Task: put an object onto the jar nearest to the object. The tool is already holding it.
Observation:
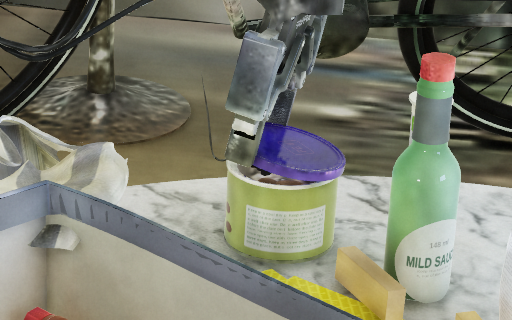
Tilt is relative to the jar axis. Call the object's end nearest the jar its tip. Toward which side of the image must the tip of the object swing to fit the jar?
Right
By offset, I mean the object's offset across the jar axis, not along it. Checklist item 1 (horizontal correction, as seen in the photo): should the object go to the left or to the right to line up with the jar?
Left
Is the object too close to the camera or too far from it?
Too close
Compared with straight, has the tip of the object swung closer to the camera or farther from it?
closer
